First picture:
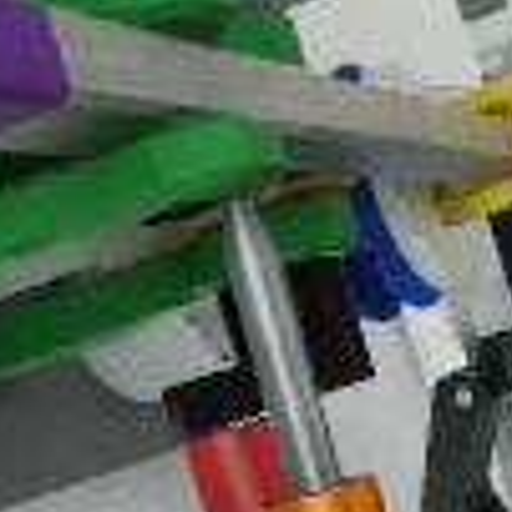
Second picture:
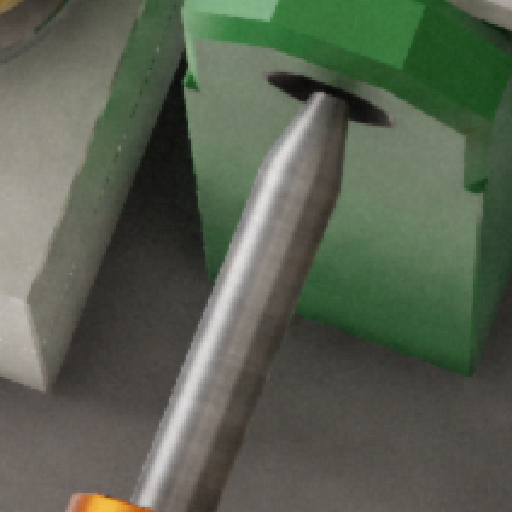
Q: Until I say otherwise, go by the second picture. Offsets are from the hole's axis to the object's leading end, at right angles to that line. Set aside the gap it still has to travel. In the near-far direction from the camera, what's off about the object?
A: It's too near the camera.

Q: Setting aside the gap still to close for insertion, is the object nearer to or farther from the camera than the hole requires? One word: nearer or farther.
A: nearer

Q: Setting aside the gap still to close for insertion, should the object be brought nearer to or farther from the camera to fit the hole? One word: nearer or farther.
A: farther
